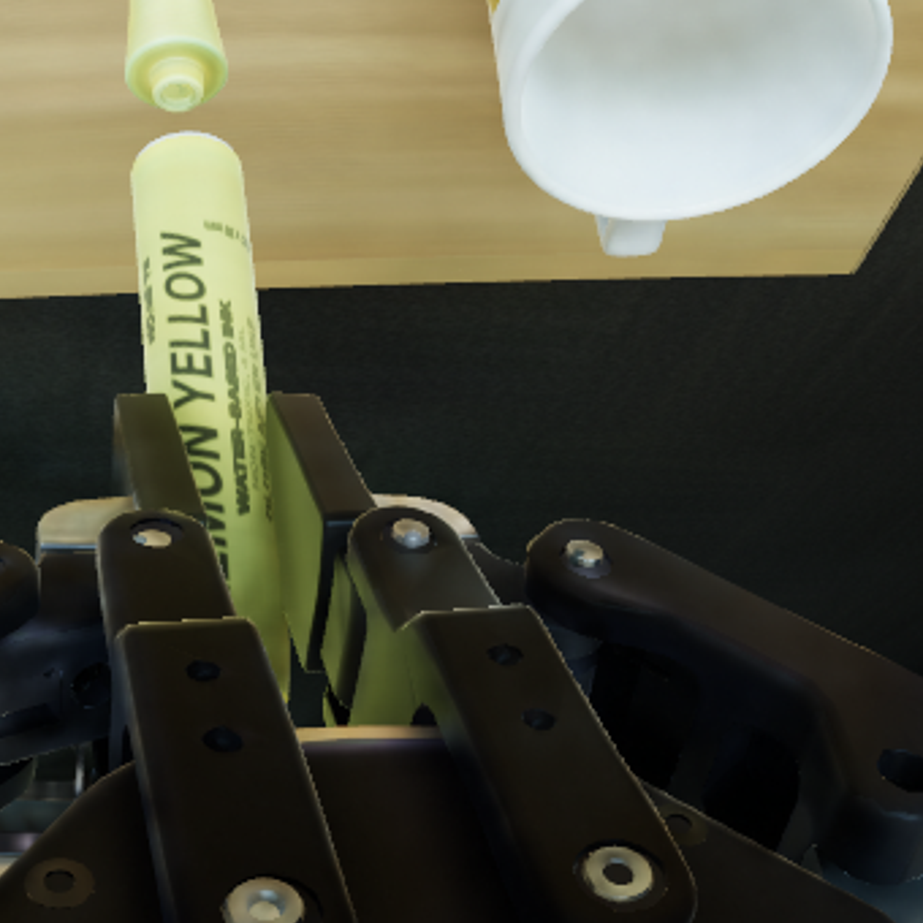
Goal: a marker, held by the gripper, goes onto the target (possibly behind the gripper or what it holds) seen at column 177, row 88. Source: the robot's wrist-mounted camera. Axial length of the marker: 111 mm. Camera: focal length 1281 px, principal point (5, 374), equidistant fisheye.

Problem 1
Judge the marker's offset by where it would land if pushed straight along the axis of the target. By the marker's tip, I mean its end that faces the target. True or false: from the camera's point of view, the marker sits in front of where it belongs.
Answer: True
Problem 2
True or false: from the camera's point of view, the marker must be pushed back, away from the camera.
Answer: True
